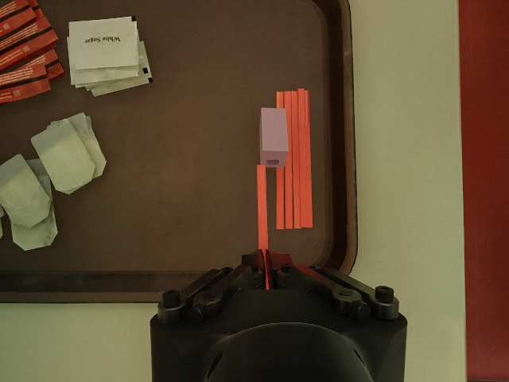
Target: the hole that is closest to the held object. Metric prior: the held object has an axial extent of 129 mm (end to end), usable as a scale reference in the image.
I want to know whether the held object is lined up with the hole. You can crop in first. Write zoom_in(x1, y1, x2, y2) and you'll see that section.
zoom_in(210, 120, 310, 220)
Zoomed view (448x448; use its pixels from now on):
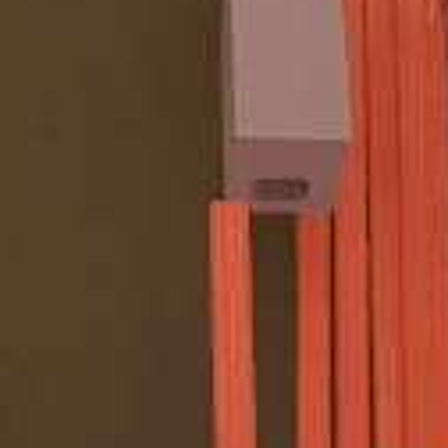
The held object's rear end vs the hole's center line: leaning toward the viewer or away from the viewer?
away
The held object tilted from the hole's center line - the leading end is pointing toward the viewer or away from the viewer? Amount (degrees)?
14° toward
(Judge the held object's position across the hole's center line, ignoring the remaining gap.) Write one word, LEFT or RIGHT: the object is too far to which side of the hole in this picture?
LEFT
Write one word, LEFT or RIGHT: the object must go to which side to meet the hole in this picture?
RIGHT
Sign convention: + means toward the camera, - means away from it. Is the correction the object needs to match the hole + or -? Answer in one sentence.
The correction is -.
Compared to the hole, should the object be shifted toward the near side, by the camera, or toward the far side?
Toward the far side, 10.6 mm.
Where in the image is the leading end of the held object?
(228, 204)
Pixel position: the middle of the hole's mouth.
(280, 189)
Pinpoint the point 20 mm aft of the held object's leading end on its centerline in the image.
(231, 318)
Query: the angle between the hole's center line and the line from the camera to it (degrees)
56
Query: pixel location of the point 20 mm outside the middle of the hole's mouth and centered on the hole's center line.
(284, 286)
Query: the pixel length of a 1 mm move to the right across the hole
5.6
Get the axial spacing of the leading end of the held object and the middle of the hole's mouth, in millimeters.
9.8
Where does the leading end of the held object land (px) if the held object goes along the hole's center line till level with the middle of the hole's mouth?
(227, 156)
